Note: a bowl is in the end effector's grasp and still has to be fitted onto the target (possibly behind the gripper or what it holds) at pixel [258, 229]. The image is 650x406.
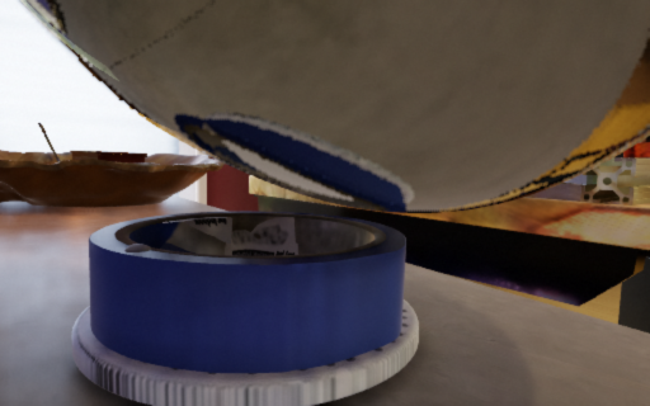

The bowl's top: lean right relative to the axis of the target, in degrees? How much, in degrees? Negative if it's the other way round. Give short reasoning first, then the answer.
Leading end at (251, 132)
30 mm back along its center line: (295, 35)
If it were straight, that would be at (252, 26)
The difference has a component of 42.3 px right
At about 3.6 px/mm, that's 42.3 / 3.6 = 11.7 mm
Its top leans asin(11.7 / 30) = 23° that way, so its leading end points left
Answer: 23

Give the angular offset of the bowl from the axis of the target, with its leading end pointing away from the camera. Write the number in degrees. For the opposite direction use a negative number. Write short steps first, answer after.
If it were straight, the bowl would be seen about 93° from end-on
It's seen about 79° from end-on
Its top leans 93 - 79 = 14° toward the camera, so its leading end points away from the camera
Answer: 14

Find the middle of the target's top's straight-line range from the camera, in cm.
14.4 cm

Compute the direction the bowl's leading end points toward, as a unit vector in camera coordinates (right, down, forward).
[-0.45, 0.85, 0.26]

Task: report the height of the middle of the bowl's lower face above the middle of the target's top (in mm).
29.8 mm

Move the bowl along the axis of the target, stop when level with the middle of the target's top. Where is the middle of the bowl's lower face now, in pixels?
(249, 233)

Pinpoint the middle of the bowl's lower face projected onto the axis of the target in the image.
(260, 134)

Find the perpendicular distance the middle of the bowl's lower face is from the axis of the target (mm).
8.6 mm

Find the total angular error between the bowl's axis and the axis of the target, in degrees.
27°
